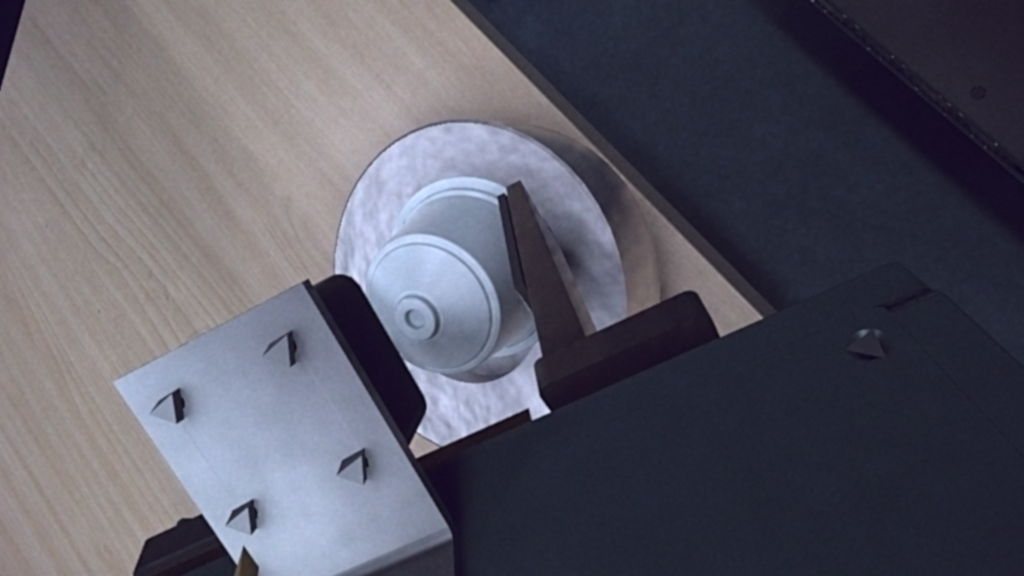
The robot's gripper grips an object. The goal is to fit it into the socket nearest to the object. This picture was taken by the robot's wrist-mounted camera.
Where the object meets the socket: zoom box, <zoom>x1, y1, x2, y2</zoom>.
<zoom>300, 40, 740, 480</zoom>
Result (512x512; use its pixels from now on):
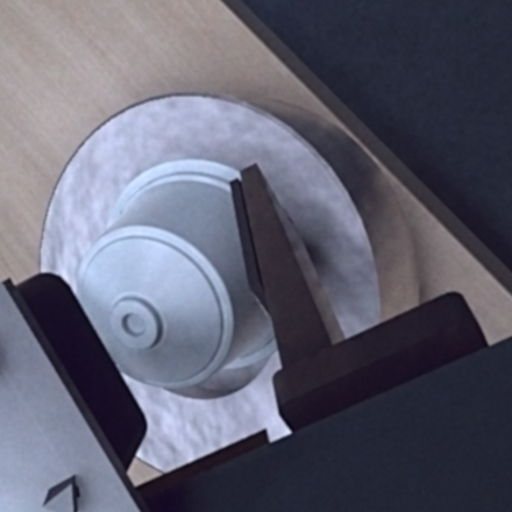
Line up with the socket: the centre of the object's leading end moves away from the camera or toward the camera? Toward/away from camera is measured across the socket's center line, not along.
Away
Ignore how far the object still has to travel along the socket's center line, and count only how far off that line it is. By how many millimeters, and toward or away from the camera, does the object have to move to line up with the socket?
22.3 mm away from the camera.
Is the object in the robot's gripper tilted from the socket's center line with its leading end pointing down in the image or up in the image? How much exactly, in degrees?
12° up
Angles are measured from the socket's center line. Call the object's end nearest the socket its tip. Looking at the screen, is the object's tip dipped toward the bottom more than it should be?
No
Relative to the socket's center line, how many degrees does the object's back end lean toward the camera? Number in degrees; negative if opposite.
+4
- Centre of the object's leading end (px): (204, 266)
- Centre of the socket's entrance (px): (187, 298)
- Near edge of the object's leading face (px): (301, 233)
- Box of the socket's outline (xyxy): [104, 193, 281, 399]
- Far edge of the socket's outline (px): (110, 321)
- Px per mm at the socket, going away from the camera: 2.9
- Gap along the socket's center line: 20.4 mm
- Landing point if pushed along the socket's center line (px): (244, 255)
